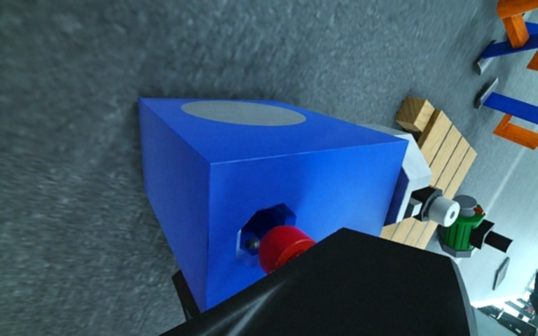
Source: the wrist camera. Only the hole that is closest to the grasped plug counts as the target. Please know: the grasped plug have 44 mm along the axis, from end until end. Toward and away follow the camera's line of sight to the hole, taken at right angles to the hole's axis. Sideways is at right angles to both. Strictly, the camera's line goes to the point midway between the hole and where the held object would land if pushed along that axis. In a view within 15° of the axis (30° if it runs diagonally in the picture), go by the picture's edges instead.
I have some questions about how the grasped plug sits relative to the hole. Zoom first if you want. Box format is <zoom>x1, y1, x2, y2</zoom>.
<zoom>210, 170, 330, 290</zoom>
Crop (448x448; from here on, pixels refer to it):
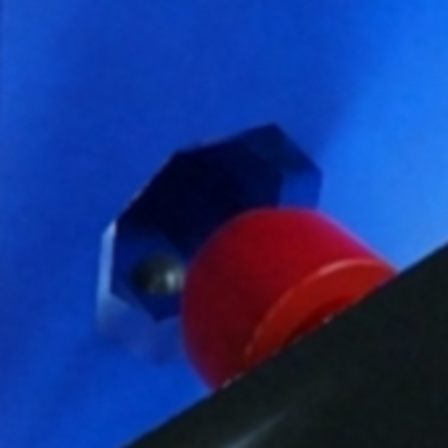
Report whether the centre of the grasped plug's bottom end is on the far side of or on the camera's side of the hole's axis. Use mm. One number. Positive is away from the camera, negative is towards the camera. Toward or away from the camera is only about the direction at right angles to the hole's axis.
0
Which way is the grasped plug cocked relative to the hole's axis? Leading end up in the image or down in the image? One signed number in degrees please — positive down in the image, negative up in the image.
0
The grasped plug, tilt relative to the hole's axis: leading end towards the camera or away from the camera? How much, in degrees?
6° away
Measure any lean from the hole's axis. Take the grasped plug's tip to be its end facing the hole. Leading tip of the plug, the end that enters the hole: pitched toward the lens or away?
Away
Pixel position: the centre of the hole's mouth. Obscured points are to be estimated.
[214, 246]
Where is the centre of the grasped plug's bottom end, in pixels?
[246, 275]
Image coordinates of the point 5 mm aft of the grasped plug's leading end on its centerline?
[279, 308]
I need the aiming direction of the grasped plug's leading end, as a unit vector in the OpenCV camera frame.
[-0.49, -0.28, 0.83]
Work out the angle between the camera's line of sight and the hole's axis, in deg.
49
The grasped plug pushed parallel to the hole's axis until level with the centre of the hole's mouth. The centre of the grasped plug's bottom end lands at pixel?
[218, 248]
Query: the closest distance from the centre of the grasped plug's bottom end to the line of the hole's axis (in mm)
1
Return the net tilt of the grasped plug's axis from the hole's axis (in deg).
6
